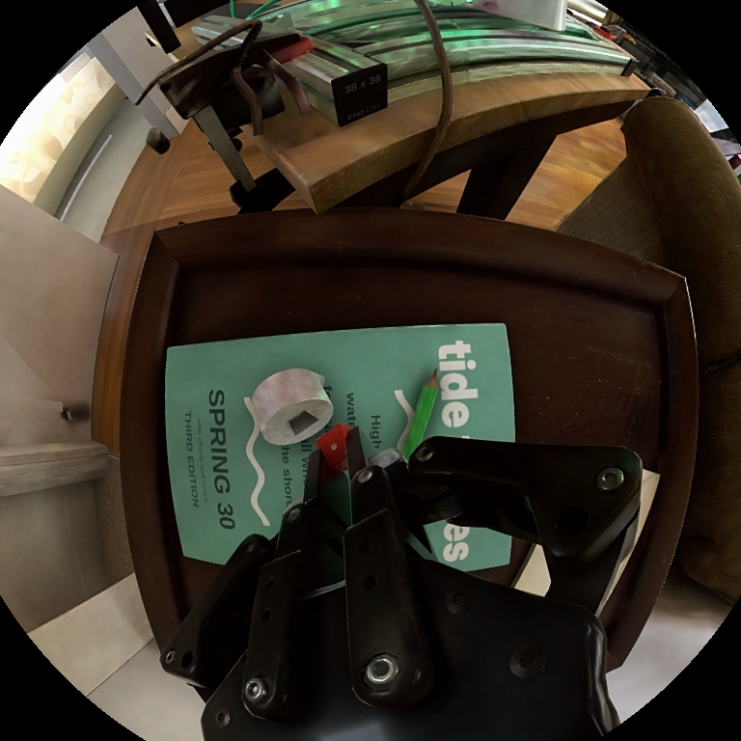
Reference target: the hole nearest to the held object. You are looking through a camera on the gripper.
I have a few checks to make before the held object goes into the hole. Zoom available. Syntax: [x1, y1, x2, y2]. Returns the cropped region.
[240, 360, 380, 500]
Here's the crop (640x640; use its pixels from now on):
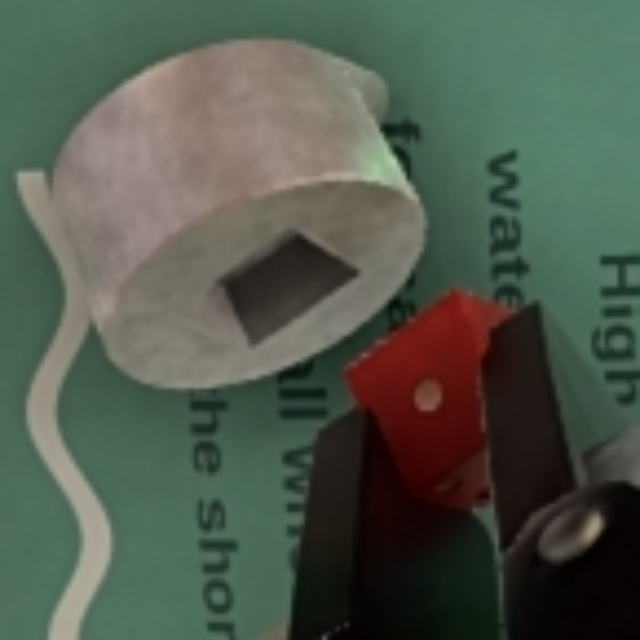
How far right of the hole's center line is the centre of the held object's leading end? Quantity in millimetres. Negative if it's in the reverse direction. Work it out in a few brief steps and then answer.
Leading end at (437, 340), hole at (270, 292)
Gap along the axis ≈ 16.1 mm
Pushed straight in, it lands at (369, 215)
Its miss has a component of 122.9 px right
Scale that way ≈ 9.47 px/mm
Offset = 122.9 / 9.47 = 13.0 mm
=> 13.0
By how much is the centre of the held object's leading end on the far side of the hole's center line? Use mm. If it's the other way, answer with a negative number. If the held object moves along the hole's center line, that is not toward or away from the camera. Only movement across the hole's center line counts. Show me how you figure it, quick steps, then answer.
Leading end at (437, 340), hole at (270, 292)
Gap along the axis ≈ 16.1 mm
Pushed straight in, it lands at (369, 215)
Its miss has a component of 25.2 px towards the camera
Scale that way ≈ 4.68 px/mm
Offset = 25.2 / 4.68 = 5.4 mm
=> -5.4
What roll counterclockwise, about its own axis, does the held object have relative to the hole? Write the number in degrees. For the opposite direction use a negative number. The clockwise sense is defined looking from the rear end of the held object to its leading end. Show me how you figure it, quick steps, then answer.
Across its leading end, its midline runs from (382, 380) to (494, 299)
Matched to the hole, that would run from (376, 377) to (500, 302)
So it's rolled about 10° counterclockwise
=> 10
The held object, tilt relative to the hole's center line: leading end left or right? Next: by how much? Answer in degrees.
Right, 3 deg
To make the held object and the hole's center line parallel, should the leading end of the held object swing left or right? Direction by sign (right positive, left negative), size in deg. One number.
-3
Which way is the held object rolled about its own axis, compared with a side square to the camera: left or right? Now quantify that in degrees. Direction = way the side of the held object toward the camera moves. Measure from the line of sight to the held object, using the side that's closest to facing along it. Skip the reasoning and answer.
Left, 25 deg
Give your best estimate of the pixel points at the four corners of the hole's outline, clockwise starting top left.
(173, 313), (293, 228), (362, 272), (251, 349)
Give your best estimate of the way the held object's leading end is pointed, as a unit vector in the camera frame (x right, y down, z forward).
[-0.44, -0.73, 0.53]
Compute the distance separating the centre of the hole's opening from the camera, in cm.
14.7 cm
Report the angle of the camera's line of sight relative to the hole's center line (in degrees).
61 deg
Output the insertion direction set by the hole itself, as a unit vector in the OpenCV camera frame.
[-0.49, -0.70, 0.51]
